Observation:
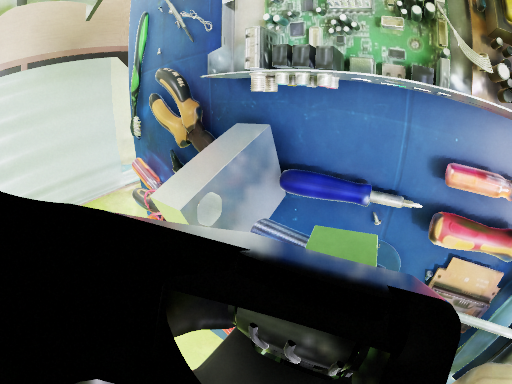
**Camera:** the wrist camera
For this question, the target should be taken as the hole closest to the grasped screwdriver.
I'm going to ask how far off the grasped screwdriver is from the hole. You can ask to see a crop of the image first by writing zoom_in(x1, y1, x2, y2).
zoom_in(160, 160, 290, 290)
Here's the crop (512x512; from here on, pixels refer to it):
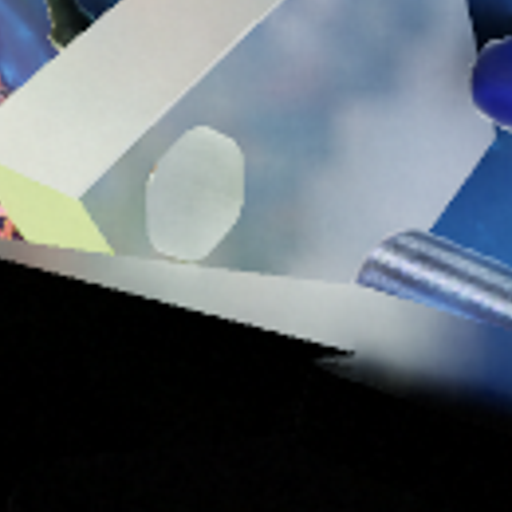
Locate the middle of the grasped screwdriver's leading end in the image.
(383, 282)
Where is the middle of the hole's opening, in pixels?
(197, 195)
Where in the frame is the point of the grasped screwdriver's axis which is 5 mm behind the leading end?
(415, 297)
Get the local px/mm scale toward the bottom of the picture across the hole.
7.2
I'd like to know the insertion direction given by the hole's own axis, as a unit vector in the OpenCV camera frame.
[-0.81, -0.21, 0.55]
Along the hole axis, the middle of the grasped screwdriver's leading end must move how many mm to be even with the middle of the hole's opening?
32 mm
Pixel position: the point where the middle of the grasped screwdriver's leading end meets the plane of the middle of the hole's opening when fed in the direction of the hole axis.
(195, 210)
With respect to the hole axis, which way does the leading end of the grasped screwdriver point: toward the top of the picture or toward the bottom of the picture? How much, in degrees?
up, 4.6 degrees
